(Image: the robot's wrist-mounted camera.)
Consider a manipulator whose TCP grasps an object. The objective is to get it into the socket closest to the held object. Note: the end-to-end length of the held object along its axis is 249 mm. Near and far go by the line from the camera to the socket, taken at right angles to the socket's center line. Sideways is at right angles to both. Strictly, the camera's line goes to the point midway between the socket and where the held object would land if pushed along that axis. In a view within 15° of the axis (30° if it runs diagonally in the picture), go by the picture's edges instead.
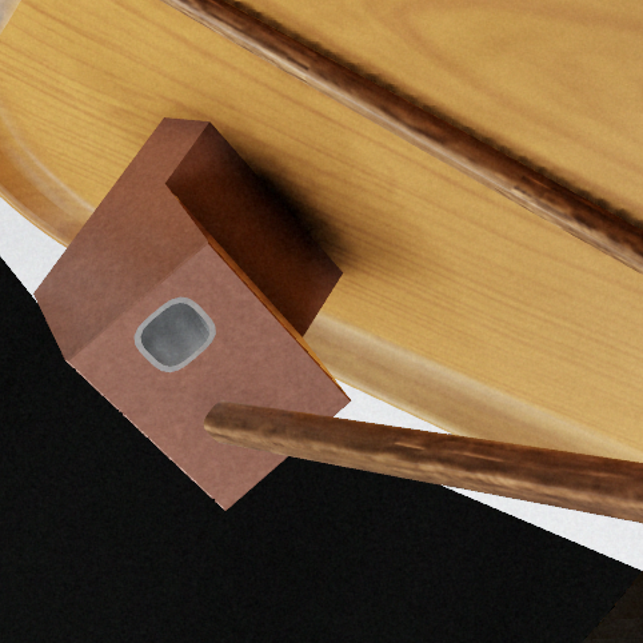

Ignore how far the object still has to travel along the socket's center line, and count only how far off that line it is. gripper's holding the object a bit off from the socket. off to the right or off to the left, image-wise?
to the left
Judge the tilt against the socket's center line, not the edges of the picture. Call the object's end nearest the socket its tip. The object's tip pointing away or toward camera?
away
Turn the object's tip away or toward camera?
toward
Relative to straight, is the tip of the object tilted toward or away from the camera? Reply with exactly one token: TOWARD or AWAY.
AWAY
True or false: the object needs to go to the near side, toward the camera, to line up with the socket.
False
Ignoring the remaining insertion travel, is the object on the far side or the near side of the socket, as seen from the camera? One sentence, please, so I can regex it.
It is on the near side.
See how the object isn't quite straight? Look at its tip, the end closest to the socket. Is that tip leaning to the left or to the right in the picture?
Left
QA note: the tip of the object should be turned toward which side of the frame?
Right
